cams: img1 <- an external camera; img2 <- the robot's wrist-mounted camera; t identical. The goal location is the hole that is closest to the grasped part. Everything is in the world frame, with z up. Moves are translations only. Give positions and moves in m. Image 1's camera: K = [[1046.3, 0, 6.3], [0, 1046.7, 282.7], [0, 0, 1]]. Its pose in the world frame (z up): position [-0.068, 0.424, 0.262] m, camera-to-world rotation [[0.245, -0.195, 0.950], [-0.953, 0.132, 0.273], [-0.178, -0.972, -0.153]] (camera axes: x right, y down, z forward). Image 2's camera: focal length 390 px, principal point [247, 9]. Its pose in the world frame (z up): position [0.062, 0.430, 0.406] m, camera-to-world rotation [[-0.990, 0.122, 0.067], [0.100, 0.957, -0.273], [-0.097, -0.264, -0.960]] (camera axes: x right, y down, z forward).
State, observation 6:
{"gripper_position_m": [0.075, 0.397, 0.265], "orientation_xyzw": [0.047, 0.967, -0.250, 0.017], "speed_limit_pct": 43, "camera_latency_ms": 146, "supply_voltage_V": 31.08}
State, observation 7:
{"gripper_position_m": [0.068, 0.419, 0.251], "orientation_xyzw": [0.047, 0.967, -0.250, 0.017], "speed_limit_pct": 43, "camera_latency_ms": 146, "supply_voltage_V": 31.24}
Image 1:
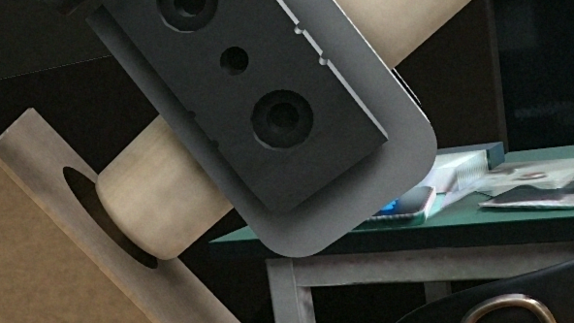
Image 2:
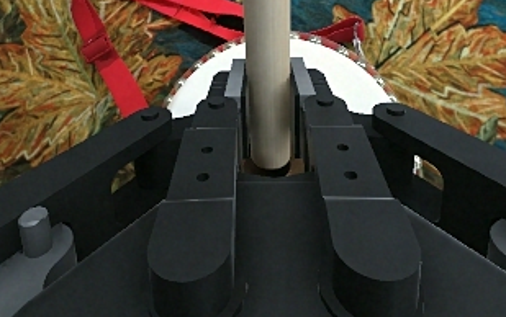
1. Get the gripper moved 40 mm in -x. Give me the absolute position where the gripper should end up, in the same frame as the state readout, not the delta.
[0.028, 0.419, 0.251]

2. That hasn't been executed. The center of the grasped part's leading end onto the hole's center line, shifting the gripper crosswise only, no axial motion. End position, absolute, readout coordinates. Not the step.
[0.070, 0.420, 0.253]

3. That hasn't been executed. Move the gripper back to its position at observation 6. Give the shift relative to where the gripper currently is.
[0.007, -0.022, 0.014]
